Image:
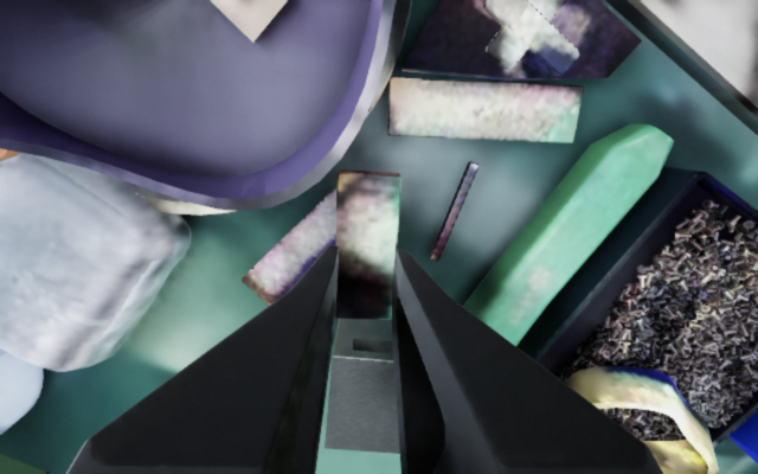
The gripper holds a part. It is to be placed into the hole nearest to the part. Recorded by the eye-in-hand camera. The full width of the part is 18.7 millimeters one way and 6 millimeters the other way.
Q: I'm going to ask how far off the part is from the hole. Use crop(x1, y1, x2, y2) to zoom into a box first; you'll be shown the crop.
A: crop(160, 180, 430, 450)
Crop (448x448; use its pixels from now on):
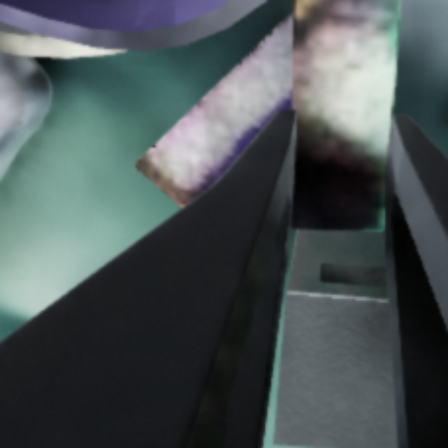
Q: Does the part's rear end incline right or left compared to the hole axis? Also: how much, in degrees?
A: 3° left
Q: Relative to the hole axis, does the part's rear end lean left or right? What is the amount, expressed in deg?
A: 3° left
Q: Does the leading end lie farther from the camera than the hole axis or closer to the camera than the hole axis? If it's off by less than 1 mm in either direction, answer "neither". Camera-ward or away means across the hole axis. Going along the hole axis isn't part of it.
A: Closer
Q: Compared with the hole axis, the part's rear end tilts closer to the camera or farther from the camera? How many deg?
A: 0°
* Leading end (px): (337, 224)
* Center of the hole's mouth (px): (366, 275)
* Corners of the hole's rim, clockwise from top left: (321, 262), (409, 270), (412, 289), (319, 281)
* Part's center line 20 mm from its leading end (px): (341, 130)
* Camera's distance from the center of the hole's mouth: 13.5 cm
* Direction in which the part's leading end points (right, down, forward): [-0.05, 0.95, 0.30]
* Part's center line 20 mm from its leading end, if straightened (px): (347, 131)
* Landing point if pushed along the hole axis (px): (330, 286)
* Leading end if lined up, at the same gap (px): (374, 215)
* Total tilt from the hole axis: 3°
